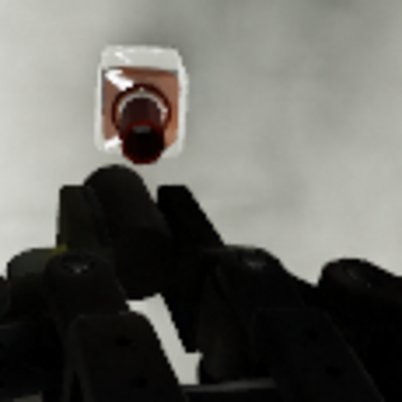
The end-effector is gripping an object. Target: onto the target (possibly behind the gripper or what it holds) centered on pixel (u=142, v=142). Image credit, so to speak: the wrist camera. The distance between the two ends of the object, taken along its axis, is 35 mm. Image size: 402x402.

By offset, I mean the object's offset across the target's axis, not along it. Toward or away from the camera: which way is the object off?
Away from the camera

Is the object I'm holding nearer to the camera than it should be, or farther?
It's farther than it should be.

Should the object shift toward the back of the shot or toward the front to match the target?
Toward the front

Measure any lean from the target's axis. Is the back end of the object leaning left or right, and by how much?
Right, 11°

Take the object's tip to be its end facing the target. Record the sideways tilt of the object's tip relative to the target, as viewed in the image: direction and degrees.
Left, 11°

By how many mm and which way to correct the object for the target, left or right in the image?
7 mm right

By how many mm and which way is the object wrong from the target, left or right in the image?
7 mm left

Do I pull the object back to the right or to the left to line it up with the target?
right

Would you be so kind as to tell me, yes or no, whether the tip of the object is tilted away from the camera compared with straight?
No

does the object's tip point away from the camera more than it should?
no
